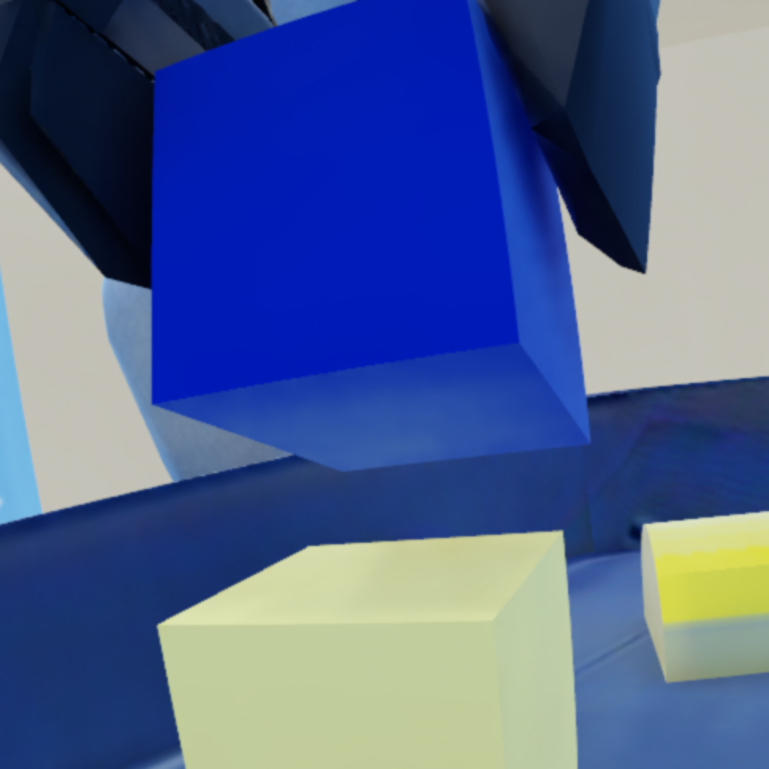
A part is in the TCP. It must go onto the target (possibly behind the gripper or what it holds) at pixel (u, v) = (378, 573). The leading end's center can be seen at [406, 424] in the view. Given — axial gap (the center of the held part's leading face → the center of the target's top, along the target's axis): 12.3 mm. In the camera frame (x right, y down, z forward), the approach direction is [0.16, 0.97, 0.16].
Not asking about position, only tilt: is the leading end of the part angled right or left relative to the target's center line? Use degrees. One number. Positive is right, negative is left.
-5
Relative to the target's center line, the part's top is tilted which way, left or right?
right
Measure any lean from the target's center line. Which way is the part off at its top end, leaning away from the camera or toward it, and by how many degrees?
Away from the camera, 16°
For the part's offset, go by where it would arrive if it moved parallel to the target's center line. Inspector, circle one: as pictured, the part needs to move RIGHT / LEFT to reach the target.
Left
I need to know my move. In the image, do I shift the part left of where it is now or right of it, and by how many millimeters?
Left of it, 4.2 mm
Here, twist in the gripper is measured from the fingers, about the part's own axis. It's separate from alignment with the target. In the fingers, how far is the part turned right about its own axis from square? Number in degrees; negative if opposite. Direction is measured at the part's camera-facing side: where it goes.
1
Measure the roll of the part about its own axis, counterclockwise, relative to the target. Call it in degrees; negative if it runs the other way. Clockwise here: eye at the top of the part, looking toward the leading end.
2
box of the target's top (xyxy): [153, 528, 565, 625]
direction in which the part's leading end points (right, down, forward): [0.03, 0.99, -0.10]
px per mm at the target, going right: 11.6
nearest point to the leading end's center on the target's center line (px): [357, 432]
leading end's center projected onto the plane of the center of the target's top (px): [426, 565]
